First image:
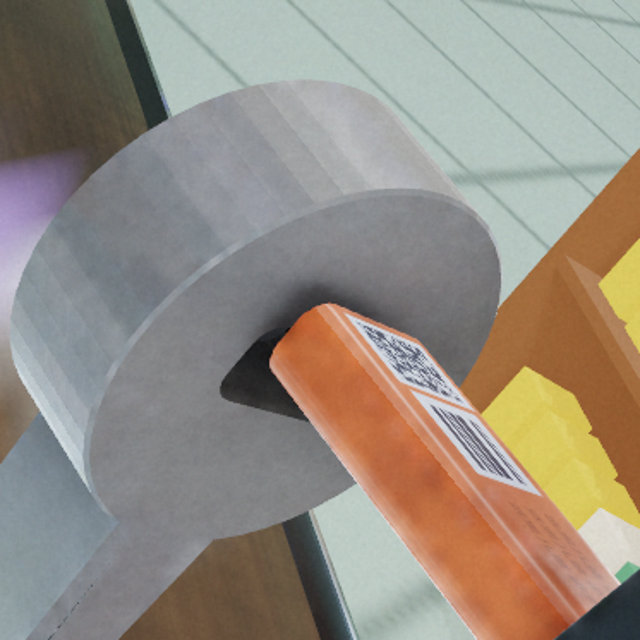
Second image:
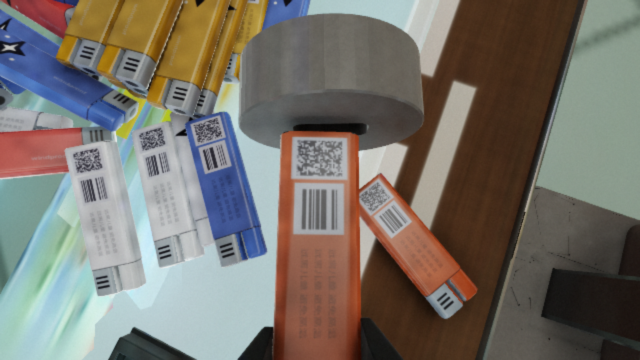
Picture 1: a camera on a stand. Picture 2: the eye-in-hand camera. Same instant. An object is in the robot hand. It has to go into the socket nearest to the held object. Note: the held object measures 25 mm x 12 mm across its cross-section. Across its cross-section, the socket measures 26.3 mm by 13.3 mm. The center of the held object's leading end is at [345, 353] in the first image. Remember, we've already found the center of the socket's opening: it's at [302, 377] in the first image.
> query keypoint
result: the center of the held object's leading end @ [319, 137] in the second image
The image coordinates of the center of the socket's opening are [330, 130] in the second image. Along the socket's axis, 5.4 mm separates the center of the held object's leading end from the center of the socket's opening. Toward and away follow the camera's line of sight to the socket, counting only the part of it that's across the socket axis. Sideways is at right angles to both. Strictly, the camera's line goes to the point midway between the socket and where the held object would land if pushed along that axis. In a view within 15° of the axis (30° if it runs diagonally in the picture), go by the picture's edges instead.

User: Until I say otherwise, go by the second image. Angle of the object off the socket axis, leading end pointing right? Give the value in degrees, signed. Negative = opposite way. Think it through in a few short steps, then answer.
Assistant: Leading end at [319, 137]
50 mm back along its center line: [317, 297]
If it were straight, that would be at [321, 296]
The difference has a component of 4.1 px left
At about 3.35 px/mm, that's 4.1 / 3.35 = 1.2 mm
Its rear end leans asin(1.2 / 50) = 1° that way, so its leading end points right
Answer: 1
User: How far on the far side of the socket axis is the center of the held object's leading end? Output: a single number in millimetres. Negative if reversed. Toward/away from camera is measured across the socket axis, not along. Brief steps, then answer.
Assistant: The second image: leading end at [319, 137], socket at [330, 130]
The first image: leading end at [345, 353], socket at [302, 377]
Let g be the gap along the axis, d the offset away from the second image's camera, and s the offset to the right in the second image
s ≈ -3.8 mm
In the second image it looks 2.3 mm out along the axis: 0.95 g + 0.32 d + 0.01 s = 2.3
In the first image it looks 6.3 mm across the axis (right is positive): -0.91 d + 0.41 s = 6.3
Solving: g = 5.4 mm, d = -8.6 mm
Answer: -8.6
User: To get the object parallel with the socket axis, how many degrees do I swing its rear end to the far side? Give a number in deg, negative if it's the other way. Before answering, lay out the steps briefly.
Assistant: Leading end at [319, 137]
50 mm back along its center line: [317, 297]
If it were straight, that would be at [321, 296]
The difference has a component of 1.0 px to the near side
At about 0.47 px/mm, that's 1.0 / 0.47 = 2.1 mm
Its rear end leans asin(2.1 / 50) = 2° that way, so its leading end points to the far side
Answer: 2
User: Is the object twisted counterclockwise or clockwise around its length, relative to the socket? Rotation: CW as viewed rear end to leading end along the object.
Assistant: Clockwise
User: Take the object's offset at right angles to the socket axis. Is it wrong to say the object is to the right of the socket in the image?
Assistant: Yes
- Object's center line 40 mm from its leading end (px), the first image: [515, 566]
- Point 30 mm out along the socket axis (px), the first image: [418, 538]
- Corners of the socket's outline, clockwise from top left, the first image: [271, 321], [392, 359], [331, 428], [208, 395]
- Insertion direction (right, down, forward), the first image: [-0.51, -0.68, 0.53]
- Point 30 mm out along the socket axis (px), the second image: [332, 214]
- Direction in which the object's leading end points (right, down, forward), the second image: [0.01, -0.97, 0.23]
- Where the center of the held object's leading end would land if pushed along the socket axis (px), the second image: [319, 121]
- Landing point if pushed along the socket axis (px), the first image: [324, 325]
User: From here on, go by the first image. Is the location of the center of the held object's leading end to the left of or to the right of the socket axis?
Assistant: Right
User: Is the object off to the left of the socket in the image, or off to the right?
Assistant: It's off to the right.
